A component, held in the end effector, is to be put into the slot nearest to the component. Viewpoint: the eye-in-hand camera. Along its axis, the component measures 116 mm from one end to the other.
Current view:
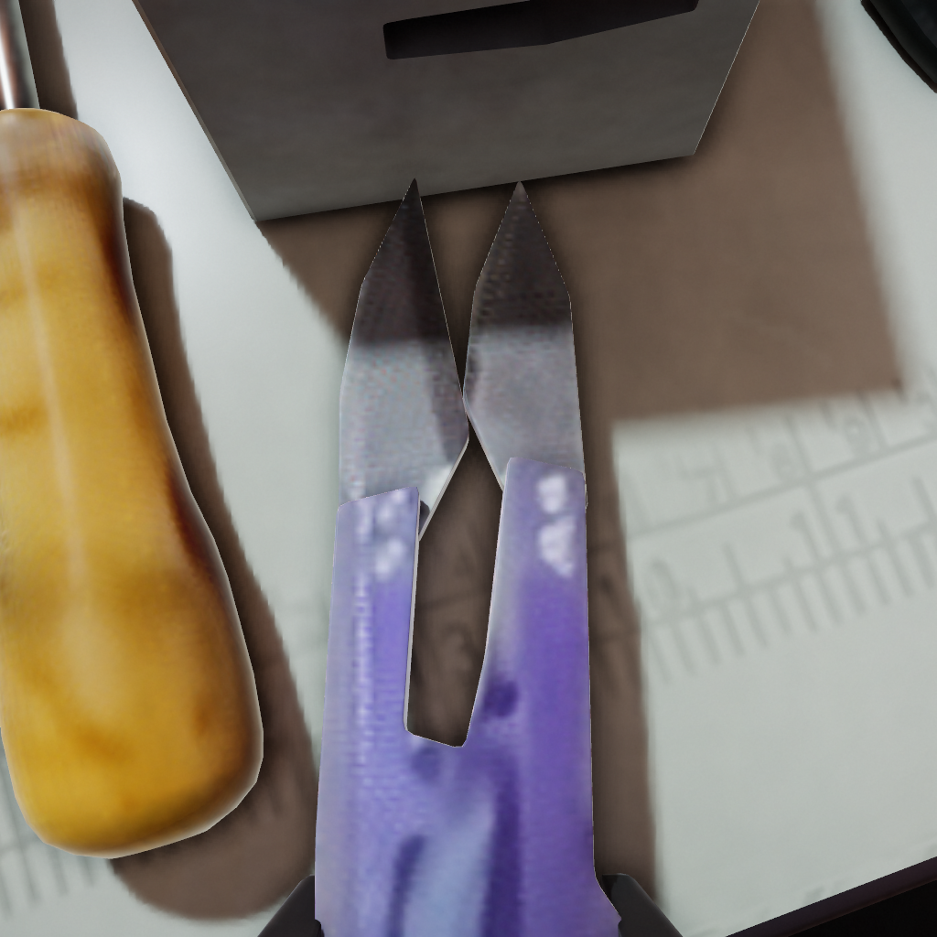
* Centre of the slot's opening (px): (542, 22)
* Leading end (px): (466, 180)
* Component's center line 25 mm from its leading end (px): (462, 377)
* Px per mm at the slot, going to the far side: 6.1
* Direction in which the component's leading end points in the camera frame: [0.02, -0.95, 0.32]
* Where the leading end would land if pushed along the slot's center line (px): (461, 152)
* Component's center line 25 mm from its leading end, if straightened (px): (500, 386)
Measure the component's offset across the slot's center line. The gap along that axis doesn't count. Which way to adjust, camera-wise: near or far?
Near.
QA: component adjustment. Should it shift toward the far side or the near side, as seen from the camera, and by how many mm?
Near side, 22.6 mm
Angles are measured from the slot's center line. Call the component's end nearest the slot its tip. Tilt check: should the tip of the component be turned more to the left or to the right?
left
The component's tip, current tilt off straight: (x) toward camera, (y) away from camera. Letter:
y
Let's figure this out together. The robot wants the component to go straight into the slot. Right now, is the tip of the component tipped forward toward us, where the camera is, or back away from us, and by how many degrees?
Back away from us, 10 degrees.
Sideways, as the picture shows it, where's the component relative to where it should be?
Too far left
